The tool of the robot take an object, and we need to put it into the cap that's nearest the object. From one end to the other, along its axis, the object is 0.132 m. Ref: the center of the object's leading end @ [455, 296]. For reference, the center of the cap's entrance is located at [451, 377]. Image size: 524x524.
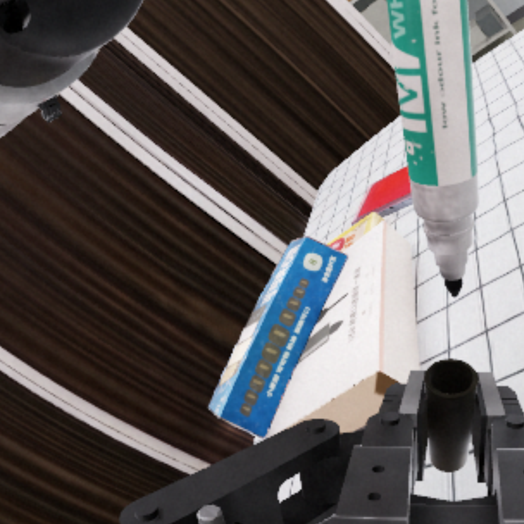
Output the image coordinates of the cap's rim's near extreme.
[450, 393]

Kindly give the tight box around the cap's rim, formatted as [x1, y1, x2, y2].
[428, 361, 473, 393]

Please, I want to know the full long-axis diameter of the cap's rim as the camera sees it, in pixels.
44 px

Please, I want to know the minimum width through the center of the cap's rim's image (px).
33 px

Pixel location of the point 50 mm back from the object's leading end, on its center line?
[438, 117]

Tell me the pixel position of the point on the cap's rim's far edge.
[451, 361]

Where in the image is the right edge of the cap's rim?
[473, 377]

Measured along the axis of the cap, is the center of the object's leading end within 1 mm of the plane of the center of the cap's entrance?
No

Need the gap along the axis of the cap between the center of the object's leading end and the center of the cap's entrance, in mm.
22.8 mm

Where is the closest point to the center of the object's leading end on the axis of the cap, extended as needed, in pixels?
[453, 317]

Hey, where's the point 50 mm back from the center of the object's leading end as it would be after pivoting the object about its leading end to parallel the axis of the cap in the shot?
[462, 115]

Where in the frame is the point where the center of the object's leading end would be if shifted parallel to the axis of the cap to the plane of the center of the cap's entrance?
[452, 355]

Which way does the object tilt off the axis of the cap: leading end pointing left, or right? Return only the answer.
Right

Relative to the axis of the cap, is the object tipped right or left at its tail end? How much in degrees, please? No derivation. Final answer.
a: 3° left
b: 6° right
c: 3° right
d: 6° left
d

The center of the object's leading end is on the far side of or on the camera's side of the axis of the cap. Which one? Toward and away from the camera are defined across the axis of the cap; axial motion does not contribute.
Far side

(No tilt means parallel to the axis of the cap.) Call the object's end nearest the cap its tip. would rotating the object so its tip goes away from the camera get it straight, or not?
no

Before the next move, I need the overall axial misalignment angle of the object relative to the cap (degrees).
6°

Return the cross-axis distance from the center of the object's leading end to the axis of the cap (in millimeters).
9.0 mm
